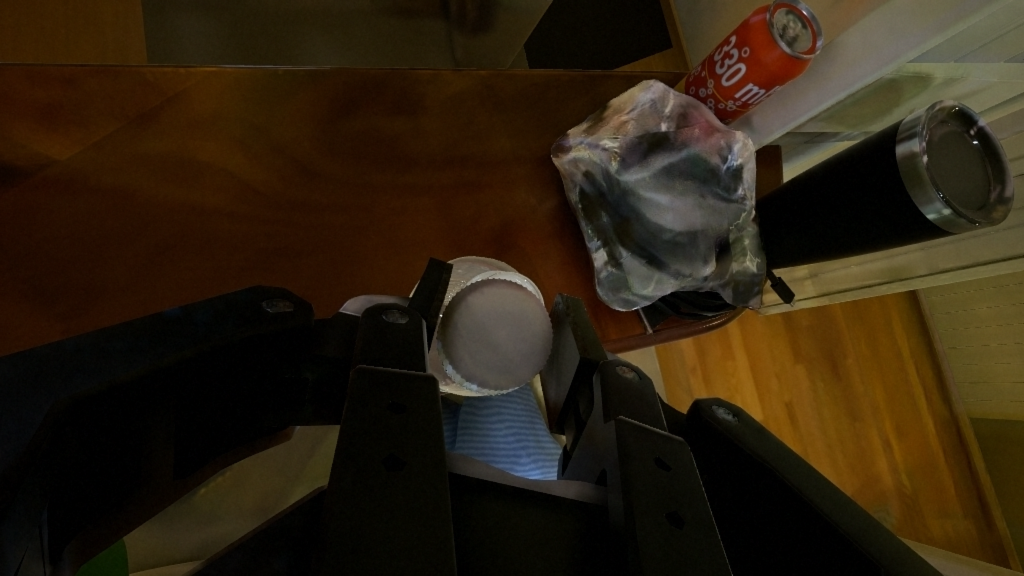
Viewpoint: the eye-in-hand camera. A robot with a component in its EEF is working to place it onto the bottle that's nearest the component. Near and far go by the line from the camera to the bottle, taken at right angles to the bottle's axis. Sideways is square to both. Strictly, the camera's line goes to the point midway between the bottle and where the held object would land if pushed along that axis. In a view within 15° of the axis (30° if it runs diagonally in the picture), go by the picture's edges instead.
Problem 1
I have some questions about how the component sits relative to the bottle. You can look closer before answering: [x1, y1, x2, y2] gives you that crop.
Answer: [350, 230, 590, 470]
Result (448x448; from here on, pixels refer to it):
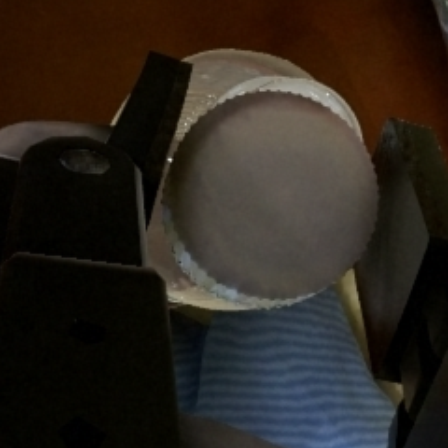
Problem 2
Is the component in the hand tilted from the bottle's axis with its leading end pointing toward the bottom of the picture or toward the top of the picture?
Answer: down
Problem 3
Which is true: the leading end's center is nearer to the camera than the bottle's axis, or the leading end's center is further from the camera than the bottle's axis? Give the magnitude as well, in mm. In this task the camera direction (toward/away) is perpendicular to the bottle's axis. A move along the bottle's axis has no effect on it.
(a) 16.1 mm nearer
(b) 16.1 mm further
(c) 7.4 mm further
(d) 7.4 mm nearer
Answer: a
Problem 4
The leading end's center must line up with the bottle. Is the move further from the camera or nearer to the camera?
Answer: further
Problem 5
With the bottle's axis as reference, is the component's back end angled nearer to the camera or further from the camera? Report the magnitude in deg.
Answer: nearer, 3°
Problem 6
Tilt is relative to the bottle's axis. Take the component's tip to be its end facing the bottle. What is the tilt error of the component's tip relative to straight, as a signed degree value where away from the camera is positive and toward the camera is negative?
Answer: +3°
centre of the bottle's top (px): [299, 144]
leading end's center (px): [260, 208]
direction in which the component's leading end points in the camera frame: [-0.19, 0.28, 0.94]
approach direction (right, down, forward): [-0.29, 0.20, 0.94]
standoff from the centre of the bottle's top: 17.8 mm
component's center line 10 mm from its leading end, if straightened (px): [278, 202]
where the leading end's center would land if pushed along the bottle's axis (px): [235, 217]
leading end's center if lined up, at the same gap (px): [331, 126]
